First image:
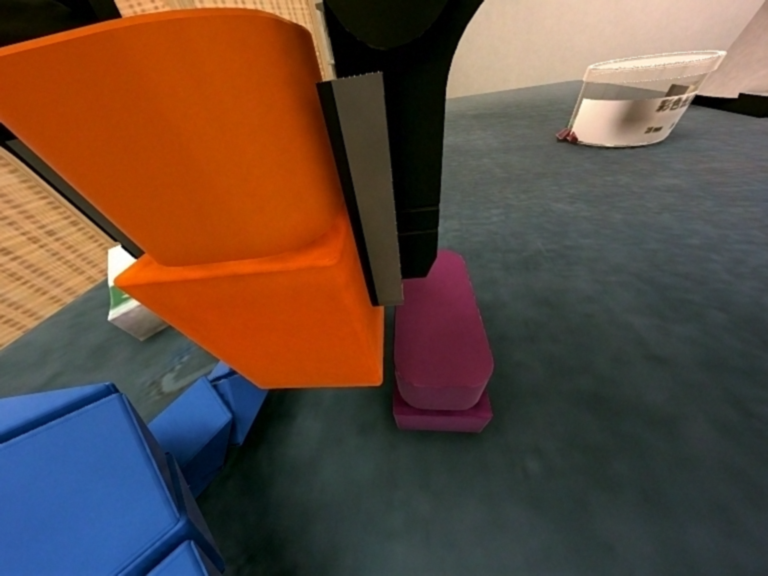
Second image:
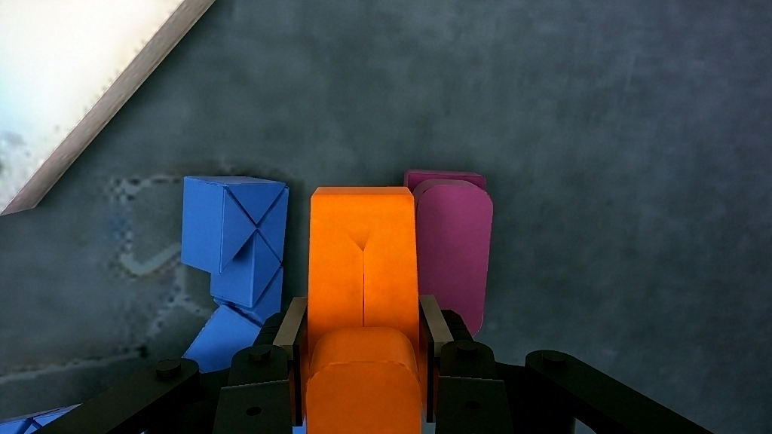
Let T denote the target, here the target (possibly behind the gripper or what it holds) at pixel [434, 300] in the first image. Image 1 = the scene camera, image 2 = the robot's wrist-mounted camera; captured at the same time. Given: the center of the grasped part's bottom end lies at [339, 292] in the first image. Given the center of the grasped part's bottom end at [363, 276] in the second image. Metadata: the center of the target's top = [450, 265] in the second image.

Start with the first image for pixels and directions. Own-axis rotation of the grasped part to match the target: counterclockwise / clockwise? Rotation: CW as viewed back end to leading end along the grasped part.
Clockwise

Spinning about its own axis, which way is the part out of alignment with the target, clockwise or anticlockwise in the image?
It's out anticlockwise.

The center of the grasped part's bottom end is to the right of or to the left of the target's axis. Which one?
Left

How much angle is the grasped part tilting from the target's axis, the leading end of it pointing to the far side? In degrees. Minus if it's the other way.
0

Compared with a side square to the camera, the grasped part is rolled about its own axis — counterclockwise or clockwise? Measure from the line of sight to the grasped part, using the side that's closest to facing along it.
Clockwise
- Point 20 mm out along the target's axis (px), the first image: [436, 255]
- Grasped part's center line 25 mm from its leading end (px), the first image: [312, 226]
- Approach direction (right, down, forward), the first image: [0.12, 0.70, 0.70]
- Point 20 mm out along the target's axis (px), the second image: [462, 283]
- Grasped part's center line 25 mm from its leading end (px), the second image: [363, 303]
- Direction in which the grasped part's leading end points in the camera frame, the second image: [-0.04, -0.19, 0.98]
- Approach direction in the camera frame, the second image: [-0.05, -0.19, 0.98]
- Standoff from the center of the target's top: 8.9 mm
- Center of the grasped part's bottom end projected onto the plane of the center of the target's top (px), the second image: [363, 269]
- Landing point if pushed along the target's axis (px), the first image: [345, 308]
